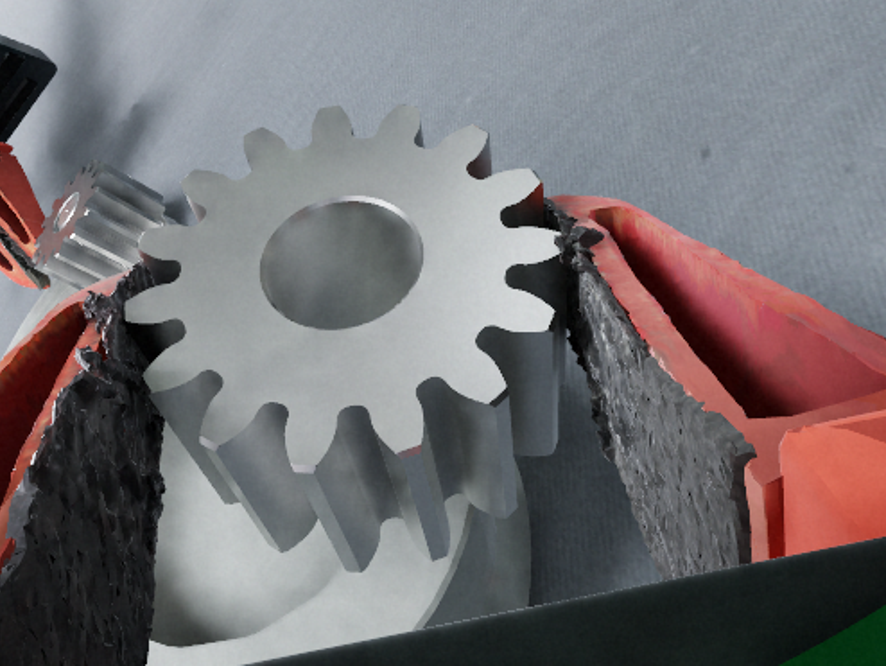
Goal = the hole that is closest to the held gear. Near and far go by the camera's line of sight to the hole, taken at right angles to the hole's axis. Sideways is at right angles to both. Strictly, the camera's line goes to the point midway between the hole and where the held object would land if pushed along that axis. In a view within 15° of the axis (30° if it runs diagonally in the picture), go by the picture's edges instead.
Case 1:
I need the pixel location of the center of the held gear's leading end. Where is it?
[379, 388]
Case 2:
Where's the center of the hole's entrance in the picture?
[218, 468]
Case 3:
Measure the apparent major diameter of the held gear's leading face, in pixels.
369
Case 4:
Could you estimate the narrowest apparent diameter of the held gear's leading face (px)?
323
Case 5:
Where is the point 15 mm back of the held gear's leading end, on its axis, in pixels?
[358, 317]
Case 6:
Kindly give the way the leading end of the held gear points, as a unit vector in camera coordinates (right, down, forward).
[0.11, 0.61, 0.78]
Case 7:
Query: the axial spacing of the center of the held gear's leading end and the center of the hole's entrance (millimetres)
25
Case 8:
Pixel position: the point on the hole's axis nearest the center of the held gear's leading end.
[152, 383]
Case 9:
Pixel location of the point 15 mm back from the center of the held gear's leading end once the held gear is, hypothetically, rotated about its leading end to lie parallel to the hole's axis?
[352, 317]
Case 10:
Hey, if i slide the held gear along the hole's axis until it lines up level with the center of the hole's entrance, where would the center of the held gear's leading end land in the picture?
[414, 476]
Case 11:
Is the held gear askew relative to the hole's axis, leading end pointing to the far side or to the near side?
far side
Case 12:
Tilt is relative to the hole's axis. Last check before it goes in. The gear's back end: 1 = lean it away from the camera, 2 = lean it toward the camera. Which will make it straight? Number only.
1
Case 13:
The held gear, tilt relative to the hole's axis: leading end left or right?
left
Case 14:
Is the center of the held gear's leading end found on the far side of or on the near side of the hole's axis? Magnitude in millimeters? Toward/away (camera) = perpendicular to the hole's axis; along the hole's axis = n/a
17 mm to the near side
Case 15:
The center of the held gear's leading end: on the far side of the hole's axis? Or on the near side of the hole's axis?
near side
